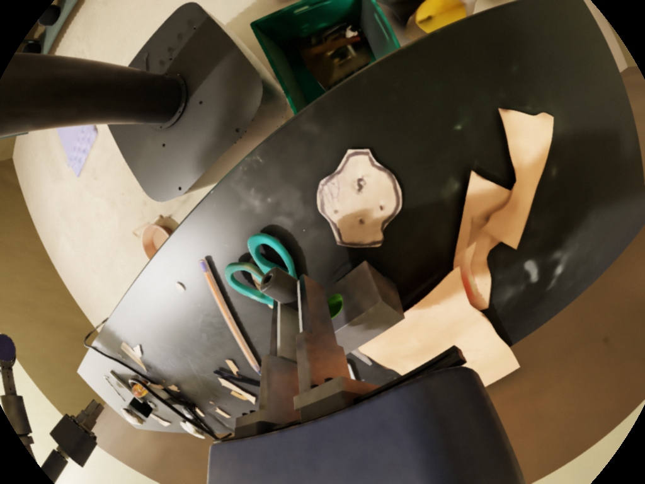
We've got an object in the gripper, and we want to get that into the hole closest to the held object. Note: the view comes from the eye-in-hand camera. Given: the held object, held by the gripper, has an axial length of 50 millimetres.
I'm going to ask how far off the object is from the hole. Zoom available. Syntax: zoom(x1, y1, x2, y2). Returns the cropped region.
zoom(240, 230, 370, 360)
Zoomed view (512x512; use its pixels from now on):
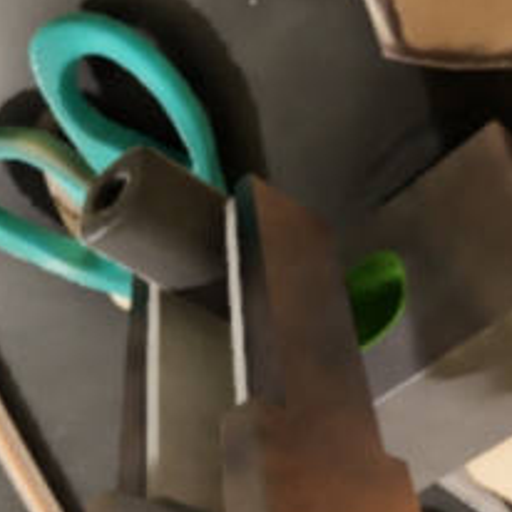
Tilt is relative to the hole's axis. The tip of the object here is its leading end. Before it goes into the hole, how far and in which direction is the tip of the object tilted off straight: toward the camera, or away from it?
2° away from the camera
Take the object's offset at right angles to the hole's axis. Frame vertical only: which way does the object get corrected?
Toward the top
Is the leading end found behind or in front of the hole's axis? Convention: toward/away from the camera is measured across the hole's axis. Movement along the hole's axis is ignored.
behind
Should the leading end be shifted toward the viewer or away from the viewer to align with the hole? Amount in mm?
7.0 mm toward
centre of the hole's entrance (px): (360, 305)
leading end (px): (313, 309)
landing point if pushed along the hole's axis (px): (326, 317)
